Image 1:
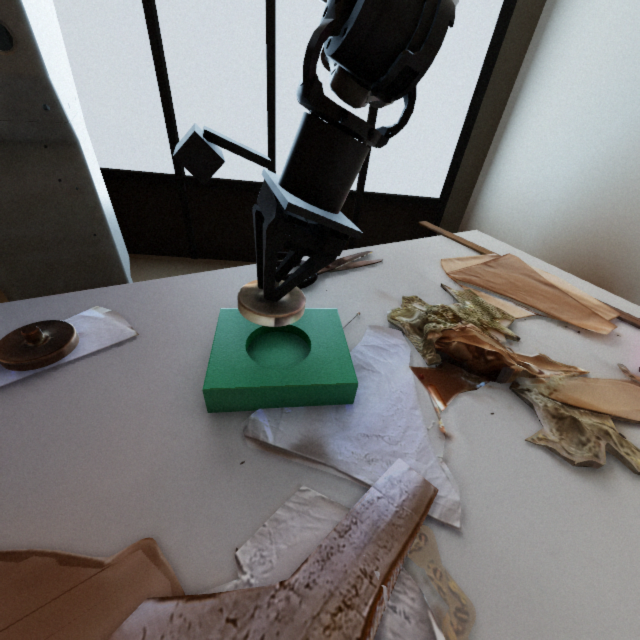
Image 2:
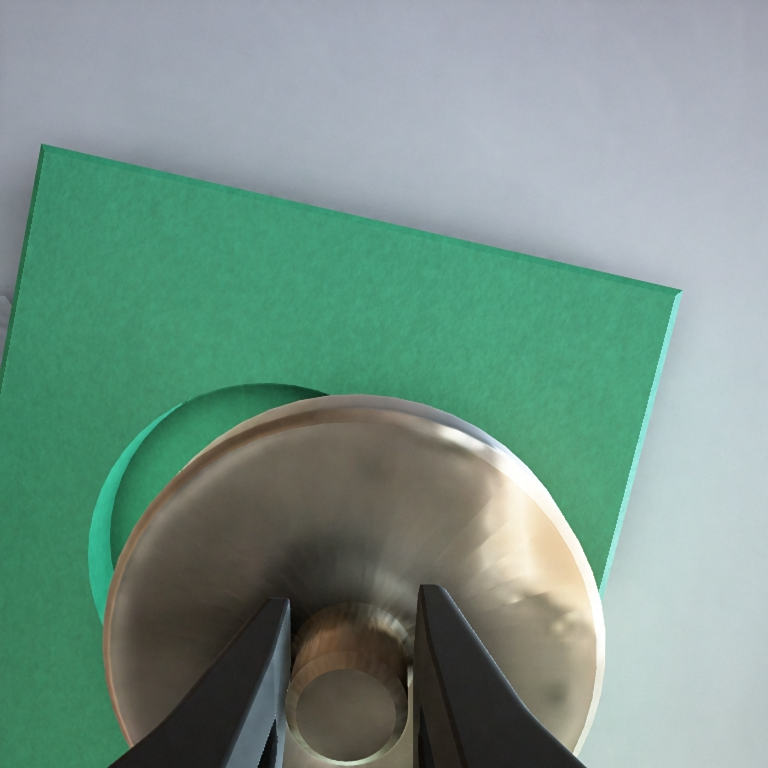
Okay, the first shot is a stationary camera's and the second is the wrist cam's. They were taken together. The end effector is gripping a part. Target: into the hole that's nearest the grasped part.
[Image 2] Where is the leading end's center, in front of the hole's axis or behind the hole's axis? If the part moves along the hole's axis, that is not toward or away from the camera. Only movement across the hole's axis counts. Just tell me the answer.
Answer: in front
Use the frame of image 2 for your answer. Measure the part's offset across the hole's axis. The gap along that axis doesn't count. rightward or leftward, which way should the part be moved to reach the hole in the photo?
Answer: leftward
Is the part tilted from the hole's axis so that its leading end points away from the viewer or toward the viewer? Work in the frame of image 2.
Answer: toward
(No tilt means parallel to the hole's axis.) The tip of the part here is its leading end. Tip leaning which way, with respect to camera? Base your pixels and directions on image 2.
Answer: Toward the camera.
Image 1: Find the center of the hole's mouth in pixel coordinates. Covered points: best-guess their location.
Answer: (278,343)
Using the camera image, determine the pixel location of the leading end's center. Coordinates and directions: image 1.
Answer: (271,306)
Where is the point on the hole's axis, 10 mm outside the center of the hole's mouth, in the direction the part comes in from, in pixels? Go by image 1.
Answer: (278,336)
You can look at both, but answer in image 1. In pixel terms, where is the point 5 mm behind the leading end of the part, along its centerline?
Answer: (272,302)
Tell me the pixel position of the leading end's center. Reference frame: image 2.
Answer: (357,616)
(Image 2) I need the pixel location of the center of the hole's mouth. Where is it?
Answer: (267,561)
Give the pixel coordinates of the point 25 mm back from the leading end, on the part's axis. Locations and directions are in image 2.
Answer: (347,704)
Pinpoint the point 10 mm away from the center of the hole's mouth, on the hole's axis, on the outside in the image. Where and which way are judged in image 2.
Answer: (259,578)
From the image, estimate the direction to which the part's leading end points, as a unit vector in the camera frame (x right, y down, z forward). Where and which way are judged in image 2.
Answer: [0.02, -0.16, 0.99]
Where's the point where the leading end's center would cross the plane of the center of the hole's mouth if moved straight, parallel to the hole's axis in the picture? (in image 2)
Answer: (364,546)
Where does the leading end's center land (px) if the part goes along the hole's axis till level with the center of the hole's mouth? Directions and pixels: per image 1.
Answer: (272,333)
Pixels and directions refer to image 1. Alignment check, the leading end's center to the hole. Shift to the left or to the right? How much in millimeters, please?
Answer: right, 7.5 mm
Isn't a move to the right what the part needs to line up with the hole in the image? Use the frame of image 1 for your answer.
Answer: Yes
